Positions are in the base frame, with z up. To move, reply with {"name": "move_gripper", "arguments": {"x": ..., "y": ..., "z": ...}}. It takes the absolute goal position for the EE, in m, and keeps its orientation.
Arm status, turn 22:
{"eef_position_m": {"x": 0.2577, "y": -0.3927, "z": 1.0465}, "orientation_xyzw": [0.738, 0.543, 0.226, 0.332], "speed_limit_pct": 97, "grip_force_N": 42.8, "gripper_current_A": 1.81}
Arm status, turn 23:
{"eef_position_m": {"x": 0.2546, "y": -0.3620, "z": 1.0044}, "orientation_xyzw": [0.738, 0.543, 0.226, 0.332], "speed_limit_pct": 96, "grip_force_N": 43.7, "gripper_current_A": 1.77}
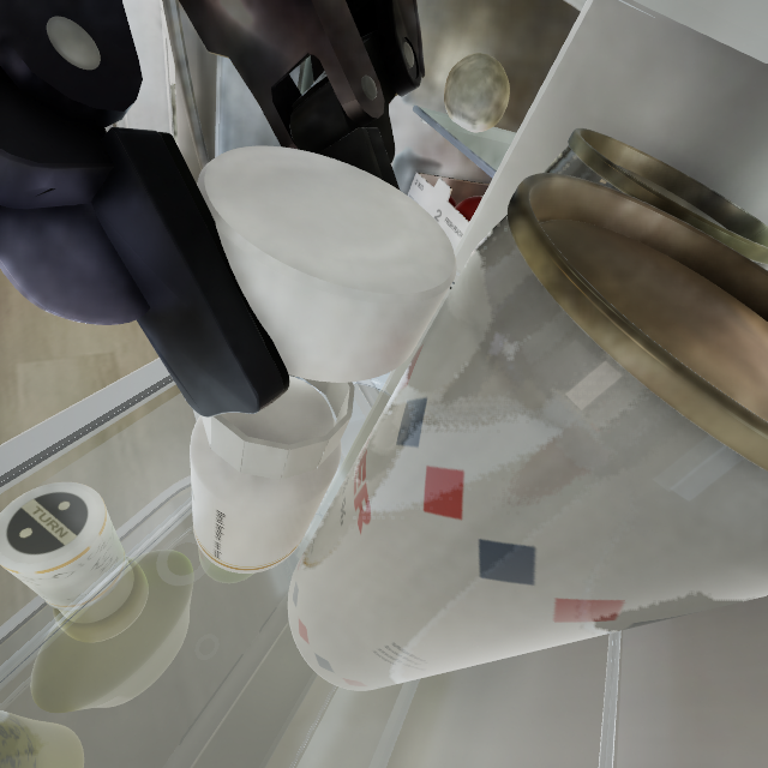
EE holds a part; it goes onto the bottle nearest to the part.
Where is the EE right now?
{"x": 0.2546, "y": -0.3620, "z": 1.0044}
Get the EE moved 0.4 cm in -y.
{"name": "move_gripper", "arguments": {"x": 0.2546, "y": -0.3660, "z": 1.0044}}
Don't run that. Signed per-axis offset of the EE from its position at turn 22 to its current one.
{"x": -0.0031, "y": 0.0307, "z": -0.0421}
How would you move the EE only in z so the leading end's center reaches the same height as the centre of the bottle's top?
{"name": "move_gripper", "arguments": {"x": 0.2546, "y": -0.3620, "z": 0.9740}}
